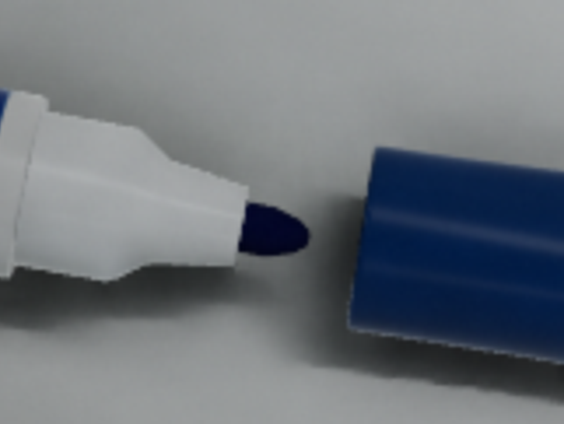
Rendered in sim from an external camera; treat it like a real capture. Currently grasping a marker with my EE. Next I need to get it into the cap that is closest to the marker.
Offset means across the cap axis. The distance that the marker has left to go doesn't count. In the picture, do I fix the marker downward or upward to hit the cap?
Fix it upward in the picture.

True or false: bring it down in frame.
False

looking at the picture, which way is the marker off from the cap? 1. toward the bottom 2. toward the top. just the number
1

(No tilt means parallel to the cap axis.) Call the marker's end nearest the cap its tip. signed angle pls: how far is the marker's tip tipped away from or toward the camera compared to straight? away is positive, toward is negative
+4°

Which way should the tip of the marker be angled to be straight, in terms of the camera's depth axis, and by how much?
Toward the camera, 4°

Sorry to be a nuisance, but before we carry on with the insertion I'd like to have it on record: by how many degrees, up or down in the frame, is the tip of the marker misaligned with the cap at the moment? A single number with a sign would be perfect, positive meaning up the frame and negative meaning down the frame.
-2°
